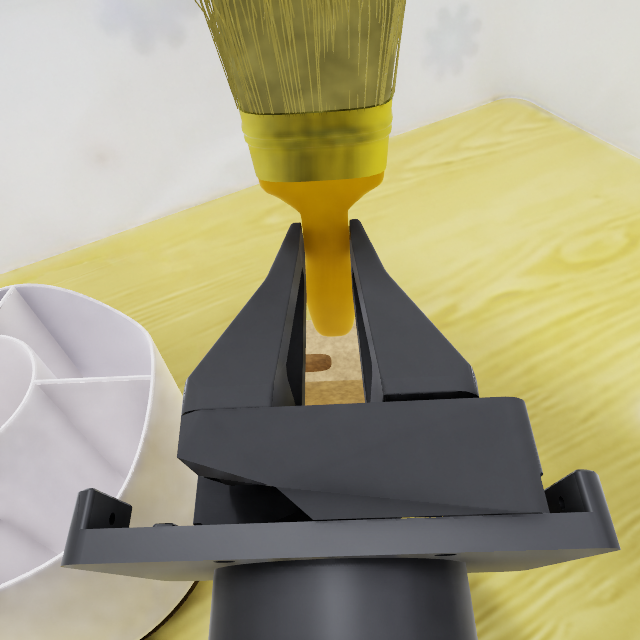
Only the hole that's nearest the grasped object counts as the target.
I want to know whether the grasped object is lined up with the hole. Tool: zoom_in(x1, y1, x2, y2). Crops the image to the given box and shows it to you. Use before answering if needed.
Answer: zoom_in(220, 160, 470, 410)
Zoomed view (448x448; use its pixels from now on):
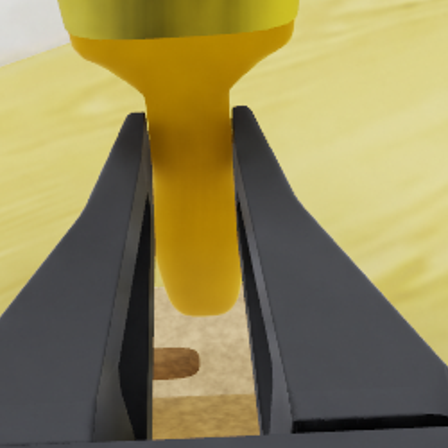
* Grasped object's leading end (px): (205, 309)
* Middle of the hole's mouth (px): (162, 363)
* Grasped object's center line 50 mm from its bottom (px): (197, 219)
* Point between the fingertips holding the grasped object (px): (189, 130)
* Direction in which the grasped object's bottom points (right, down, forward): [0.06, 0.42, 0.90]
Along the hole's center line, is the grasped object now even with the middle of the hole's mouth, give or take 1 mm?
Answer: No
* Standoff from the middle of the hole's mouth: 23.2 mm
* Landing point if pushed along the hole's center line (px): (209, 358)
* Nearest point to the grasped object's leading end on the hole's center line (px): (154, 314)
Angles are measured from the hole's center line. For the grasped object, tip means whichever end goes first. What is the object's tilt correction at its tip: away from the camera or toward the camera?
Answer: The tip needs 16° toward the camera.
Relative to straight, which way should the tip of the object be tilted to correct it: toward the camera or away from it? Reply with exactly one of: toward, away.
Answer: toward
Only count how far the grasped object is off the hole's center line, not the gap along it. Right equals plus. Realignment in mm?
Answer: -14.0 mm
